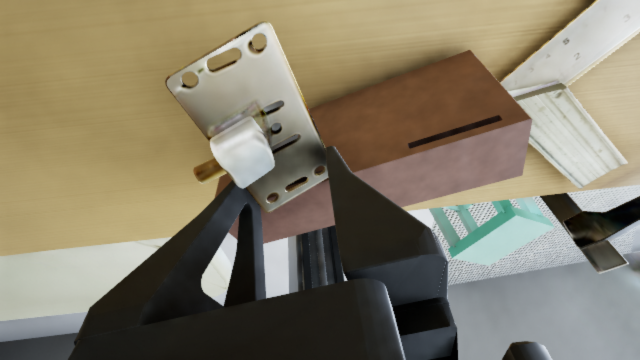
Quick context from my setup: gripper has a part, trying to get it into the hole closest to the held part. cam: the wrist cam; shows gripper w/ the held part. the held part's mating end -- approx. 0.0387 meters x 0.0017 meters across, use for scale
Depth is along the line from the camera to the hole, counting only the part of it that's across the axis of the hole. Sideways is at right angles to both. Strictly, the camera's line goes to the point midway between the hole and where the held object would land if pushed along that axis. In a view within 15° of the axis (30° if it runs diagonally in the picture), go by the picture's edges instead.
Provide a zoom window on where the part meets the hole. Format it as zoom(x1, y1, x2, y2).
zoom(120, 40, 440, 360)
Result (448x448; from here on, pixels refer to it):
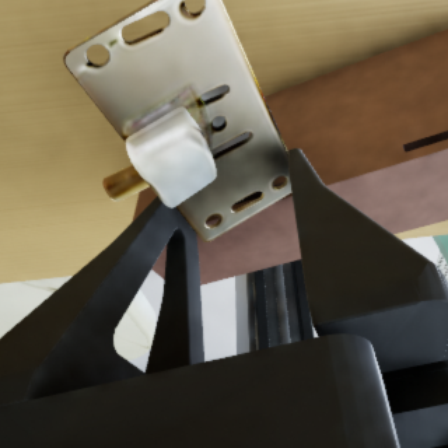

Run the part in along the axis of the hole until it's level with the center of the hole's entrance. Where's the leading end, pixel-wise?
(257, 222)

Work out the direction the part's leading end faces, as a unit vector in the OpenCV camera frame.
[0.30, 0.65, 0.70]

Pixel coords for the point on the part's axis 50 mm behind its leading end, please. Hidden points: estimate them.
(184, 94)

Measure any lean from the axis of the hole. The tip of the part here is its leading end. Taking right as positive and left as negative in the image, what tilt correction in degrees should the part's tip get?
4°

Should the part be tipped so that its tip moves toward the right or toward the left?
Its tip should move toward the right.

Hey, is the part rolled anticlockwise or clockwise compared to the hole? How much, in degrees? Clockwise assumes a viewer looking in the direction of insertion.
Anticlockwise, 22 degrees

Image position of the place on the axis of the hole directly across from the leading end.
(239, 191)

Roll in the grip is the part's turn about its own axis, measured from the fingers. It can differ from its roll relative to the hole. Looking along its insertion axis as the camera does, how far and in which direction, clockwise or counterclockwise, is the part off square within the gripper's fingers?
It's 20° counterclockwise off square in the fingers.

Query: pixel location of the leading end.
(253, 215)

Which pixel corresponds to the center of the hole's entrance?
(244, 198)

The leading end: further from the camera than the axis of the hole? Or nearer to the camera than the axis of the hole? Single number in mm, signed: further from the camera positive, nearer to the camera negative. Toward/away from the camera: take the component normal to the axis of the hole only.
-14.2

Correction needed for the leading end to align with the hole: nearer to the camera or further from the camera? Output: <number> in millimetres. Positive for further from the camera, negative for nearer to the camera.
14.2
